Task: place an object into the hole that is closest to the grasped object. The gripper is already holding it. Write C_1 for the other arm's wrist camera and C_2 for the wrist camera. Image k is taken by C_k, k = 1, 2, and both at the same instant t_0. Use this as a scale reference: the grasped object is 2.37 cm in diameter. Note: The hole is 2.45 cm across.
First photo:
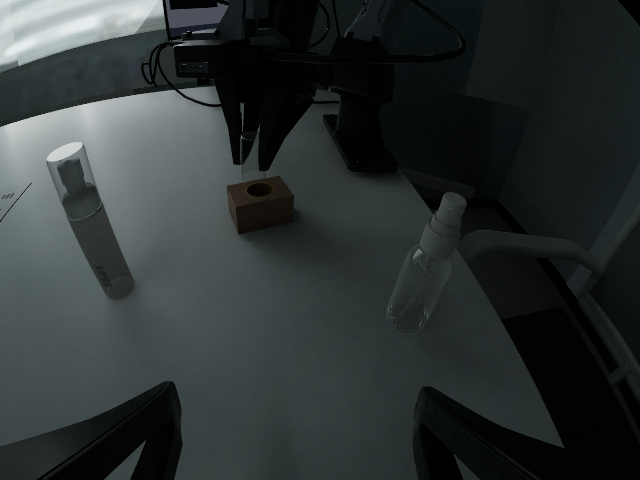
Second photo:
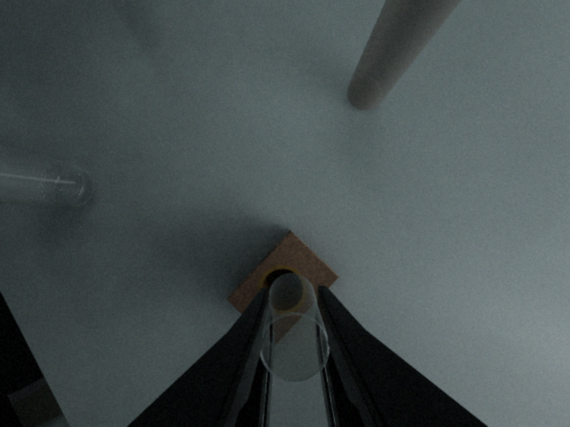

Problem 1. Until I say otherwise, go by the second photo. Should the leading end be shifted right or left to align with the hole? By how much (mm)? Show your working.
Leading end at (291, 295), hole at (282, 289)
Gap along the axis ≈ 14.5 mm
Pushed straight in, it lands at (291, 286)
Its miss has a component of 8.8 px right
Scale that way ≈ 1.68 px/mm
Offset = 8.8 / 1.68 = 5.2 mm
Answer: 5.2 mm left
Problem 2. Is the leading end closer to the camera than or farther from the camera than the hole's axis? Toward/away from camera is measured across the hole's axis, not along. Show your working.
The second photo: leading end at (291, 295), hole at (282, 289)
The first photo: leading end at (253, 176), hole at (259, 189)
Let g be the gap along the axis, d the offset away from the second photo's camera, and s the offset to the right in the second photo
s ≈ 5.2 mm
In the second photo it looks 2.4 mm out along the axis: 0.31 g + 0.95 d - 0.06 s = 2.4
In the first photo it looks 12.8 mm out along the axis: 0.85 g + 0.45 d + 0.27 s = 12.8
Solving: g = 14.4 mm, d = -1.8 mm
Answer: closer
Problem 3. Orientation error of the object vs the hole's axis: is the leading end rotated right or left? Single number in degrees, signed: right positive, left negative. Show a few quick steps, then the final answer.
Leading end at (291, 295)
30 mm back along its center line: (293, 329)
If it were straight, that would be at (293, 324)
The difference has a component of 0.3 px left
At about 2.66 px/mm, that's 0.3 / 2.66 = 0.1 mm
Its tail end leans asin(0.1 / 30) = 0° that way
Answer: 0
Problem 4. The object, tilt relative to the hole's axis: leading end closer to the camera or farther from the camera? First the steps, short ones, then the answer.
If it were straight, the object would be seen about 20° from end-on
It's seen about 23° from end-on
Its tail end leans 23 - 20 = 3° farther from the camera, so its leading end points closer to the camera
Answer: closer
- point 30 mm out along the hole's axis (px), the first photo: (258, 161)
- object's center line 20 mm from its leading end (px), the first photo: (253, 156)
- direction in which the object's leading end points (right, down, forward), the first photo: [-0.10, 0.79, 0.61]
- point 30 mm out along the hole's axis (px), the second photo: (280, 312)
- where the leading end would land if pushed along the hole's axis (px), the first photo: (254, 189)
